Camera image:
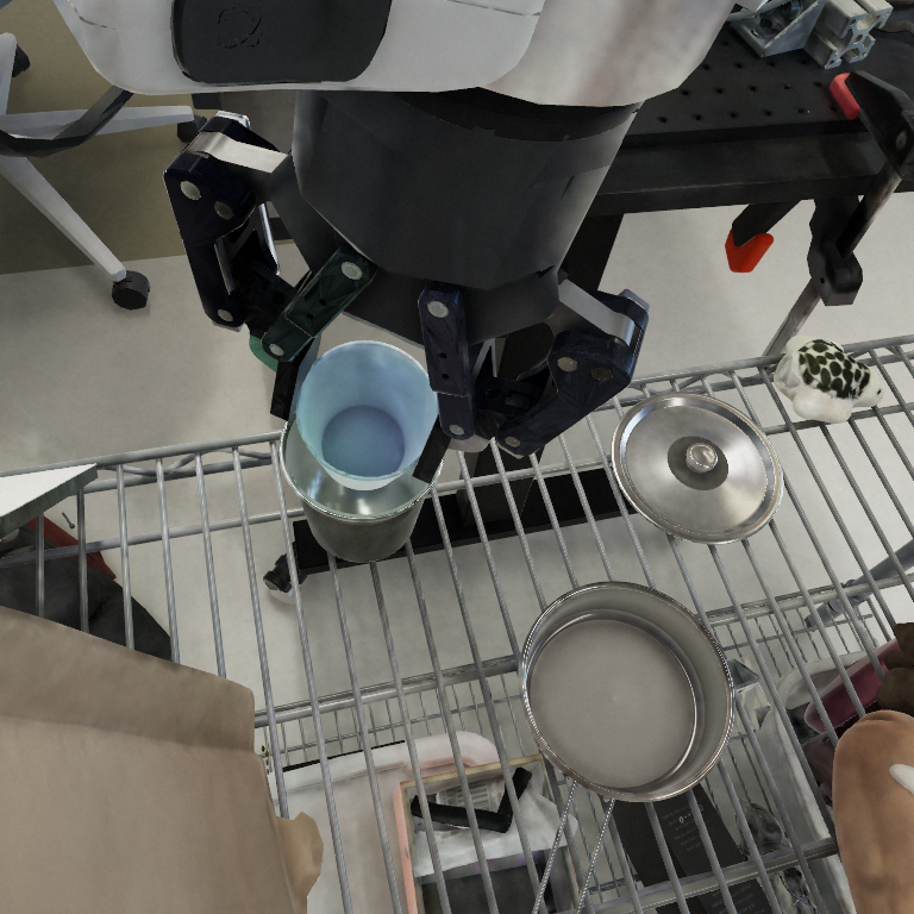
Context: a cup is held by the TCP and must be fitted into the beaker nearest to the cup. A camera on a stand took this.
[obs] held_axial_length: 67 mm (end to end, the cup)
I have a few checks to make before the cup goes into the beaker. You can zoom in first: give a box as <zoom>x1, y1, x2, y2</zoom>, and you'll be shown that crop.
<zoom>140, 240, 530, 630</zoom>
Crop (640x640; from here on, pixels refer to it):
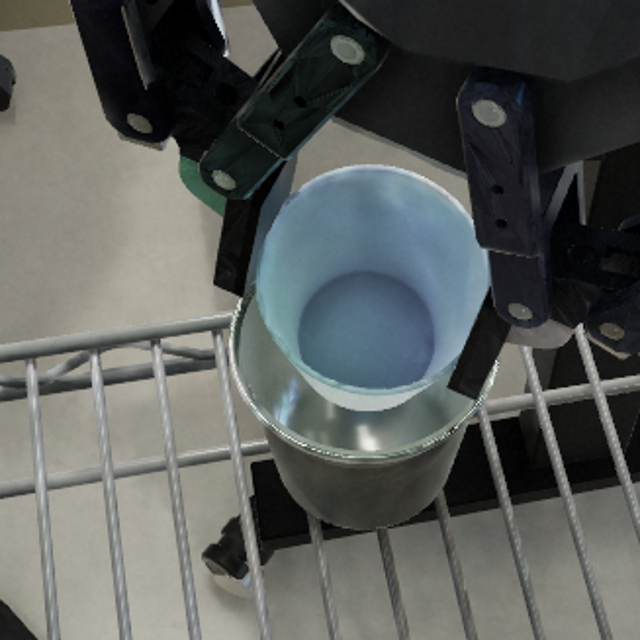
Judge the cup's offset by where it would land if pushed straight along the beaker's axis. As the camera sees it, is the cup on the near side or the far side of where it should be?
the near side
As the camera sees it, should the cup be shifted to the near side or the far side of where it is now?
the far side
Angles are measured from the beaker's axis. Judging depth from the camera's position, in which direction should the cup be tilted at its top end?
Away from the camera's position
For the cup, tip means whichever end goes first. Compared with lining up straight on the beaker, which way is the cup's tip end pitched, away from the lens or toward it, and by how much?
Away from the lens, 18°
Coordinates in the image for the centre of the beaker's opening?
(365, 338)
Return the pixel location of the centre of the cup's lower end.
(366, 339)
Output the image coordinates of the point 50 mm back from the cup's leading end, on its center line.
(374, 291)
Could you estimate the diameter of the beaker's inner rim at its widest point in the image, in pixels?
261 px
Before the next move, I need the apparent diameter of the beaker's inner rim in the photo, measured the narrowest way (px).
222 px
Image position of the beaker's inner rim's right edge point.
(495, 339)
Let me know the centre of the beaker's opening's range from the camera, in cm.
38.2 cm
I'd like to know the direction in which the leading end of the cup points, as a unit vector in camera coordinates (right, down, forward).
[-0.14, 0.21, 0.97]
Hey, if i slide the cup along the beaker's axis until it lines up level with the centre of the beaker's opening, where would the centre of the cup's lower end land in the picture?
(366, 353)
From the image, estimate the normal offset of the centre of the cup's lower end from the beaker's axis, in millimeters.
4.9 mm
